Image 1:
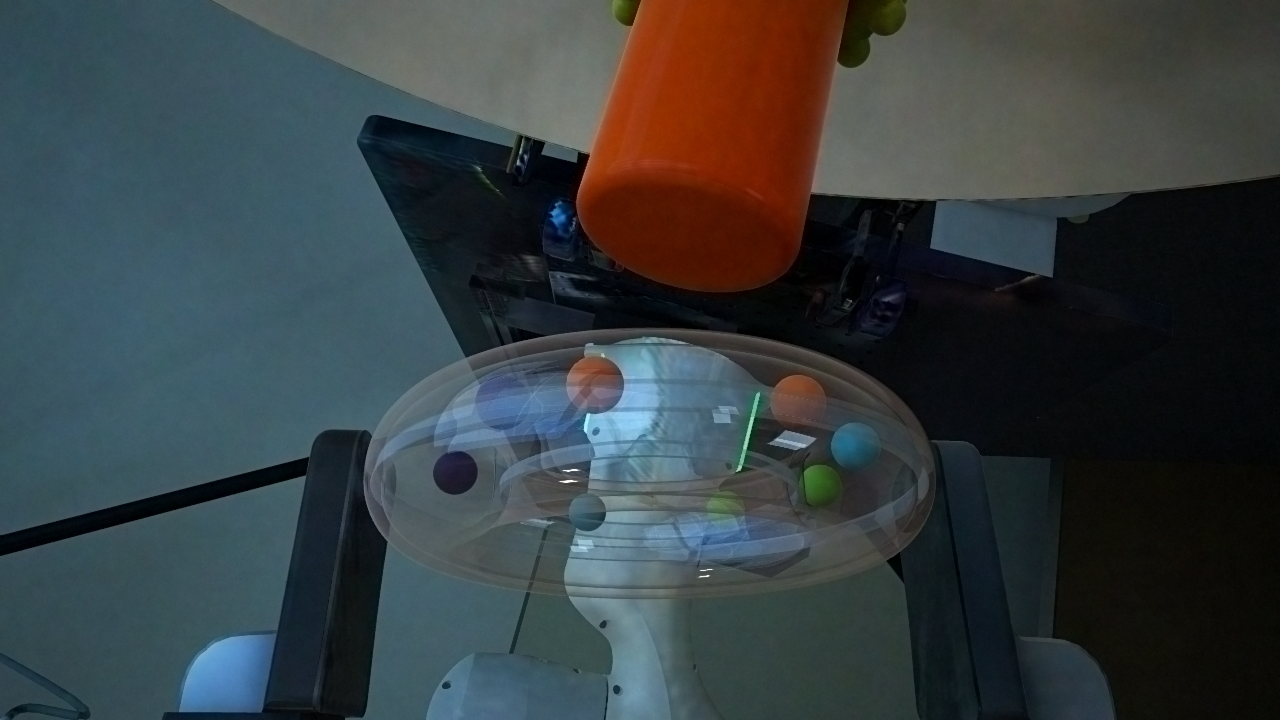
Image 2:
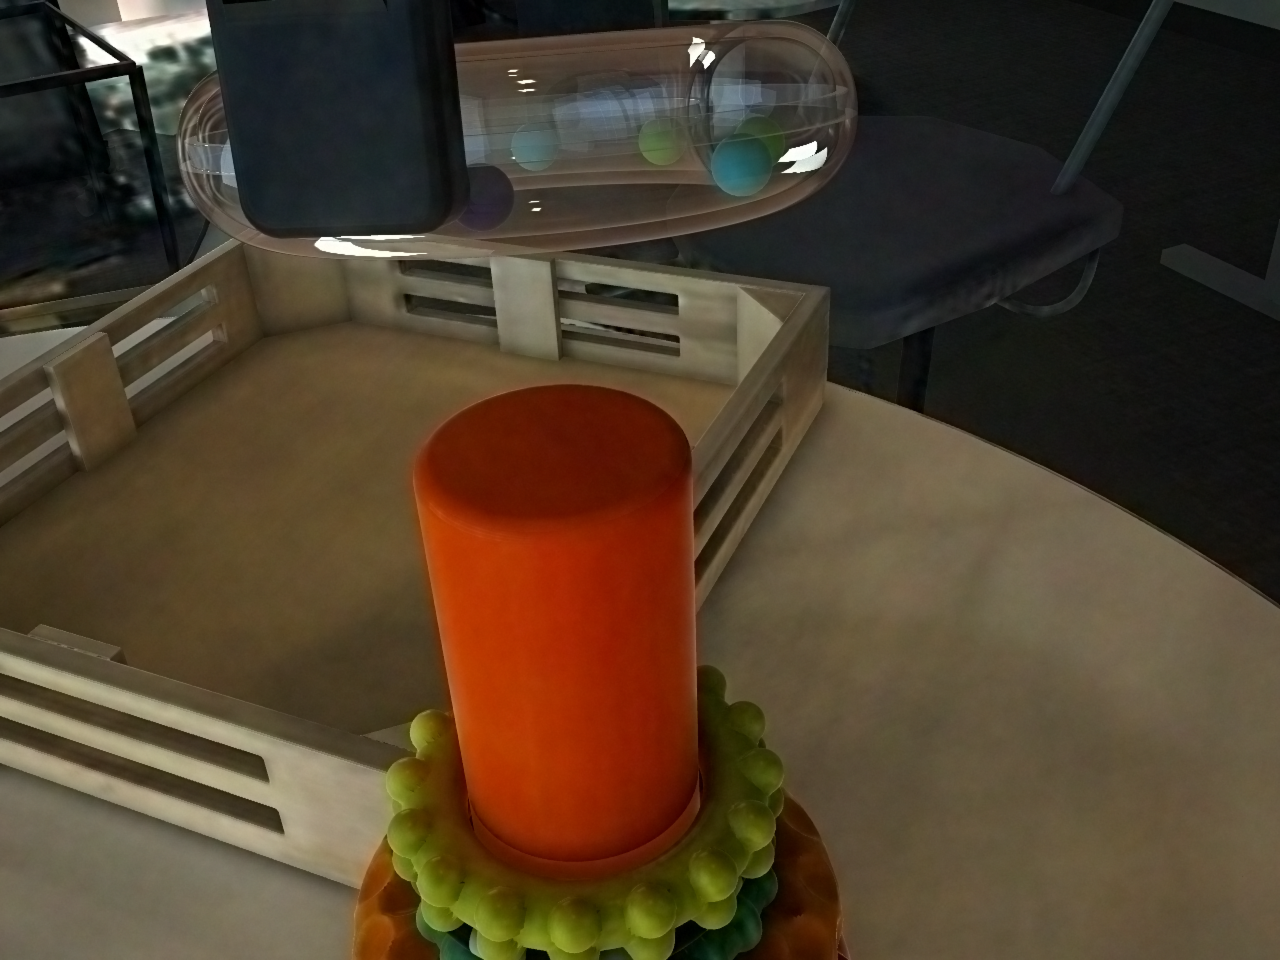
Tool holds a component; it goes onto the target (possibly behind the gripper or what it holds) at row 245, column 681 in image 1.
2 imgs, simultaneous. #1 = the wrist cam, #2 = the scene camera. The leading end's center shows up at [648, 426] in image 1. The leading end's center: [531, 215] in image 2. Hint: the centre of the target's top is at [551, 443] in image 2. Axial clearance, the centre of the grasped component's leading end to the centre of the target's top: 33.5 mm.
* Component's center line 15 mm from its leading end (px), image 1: [648, 519]
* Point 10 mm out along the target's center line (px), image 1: [668, 295]
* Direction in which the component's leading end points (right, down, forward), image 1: [0.00, -0.90, 0.43]
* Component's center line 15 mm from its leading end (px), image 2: [519, 94]
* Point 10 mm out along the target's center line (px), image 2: [545, 382]
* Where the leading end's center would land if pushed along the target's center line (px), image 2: [552, 434]
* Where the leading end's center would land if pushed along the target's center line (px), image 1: [694, 246]
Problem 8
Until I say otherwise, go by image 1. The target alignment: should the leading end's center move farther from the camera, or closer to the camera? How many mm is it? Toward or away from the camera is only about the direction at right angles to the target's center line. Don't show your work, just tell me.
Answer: 0.5 mm farther
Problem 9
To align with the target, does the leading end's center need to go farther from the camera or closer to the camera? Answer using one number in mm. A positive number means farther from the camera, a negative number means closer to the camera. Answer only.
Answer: 0.5
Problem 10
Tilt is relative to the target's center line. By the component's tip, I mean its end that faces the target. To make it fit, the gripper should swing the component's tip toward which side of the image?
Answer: Right
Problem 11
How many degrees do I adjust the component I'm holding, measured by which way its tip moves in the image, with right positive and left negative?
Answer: 14°
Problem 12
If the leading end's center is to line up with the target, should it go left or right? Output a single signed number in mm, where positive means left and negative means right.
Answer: 2.3
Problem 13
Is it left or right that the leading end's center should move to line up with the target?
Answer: Left
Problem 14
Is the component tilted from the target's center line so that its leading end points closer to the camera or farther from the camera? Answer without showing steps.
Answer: Farther
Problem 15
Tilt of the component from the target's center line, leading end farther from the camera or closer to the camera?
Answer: Farther
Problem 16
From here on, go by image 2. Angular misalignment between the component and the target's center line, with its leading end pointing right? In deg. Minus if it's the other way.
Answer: 0
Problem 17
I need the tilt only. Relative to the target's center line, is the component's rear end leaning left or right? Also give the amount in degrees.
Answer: 0°
